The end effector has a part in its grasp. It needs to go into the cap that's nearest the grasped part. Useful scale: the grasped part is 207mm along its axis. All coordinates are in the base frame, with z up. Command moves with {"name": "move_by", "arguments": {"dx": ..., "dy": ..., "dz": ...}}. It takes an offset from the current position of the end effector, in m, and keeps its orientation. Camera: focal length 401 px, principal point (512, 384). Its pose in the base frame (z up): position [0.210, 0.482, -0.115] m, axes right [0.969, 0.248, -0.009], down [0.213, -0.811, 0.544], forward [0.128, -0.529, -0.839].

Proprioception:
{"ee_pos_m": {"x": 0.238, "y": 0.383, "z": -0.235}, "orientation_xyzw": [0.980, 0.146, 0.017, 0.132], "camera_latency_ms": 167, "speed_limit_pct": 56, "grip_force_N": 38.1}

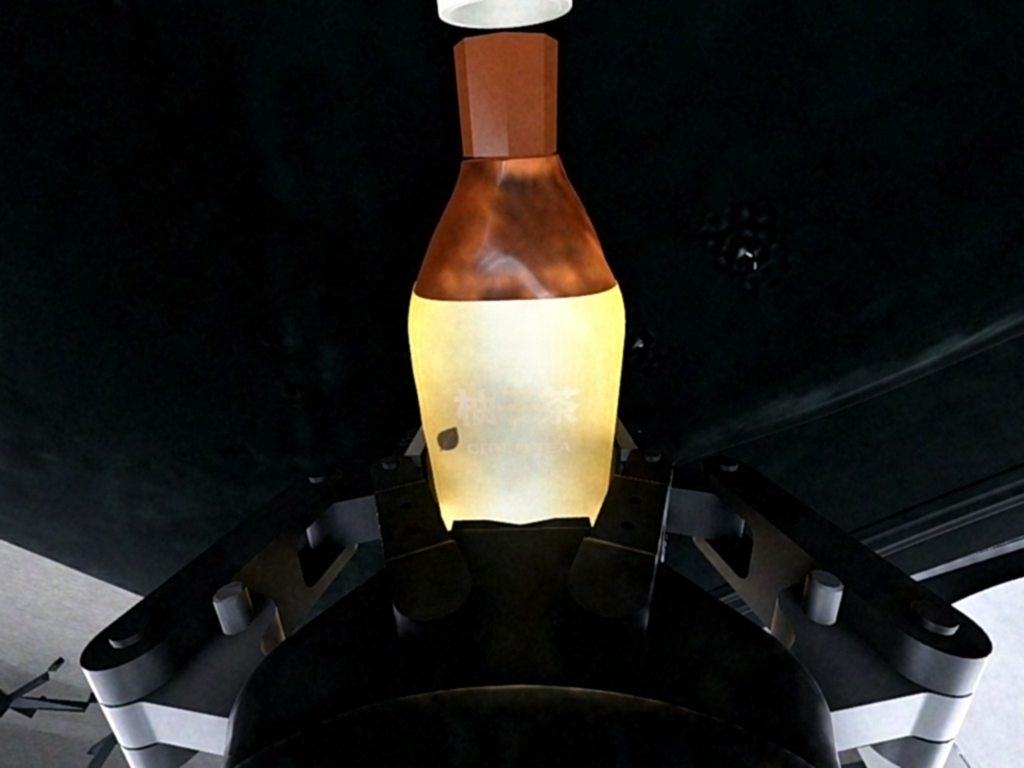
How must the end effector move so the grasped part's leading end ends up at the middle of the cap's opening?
{"name": "move_by", "arguments": {"dx": -0.001, "dy": 0.005, "dz": -0.002}}
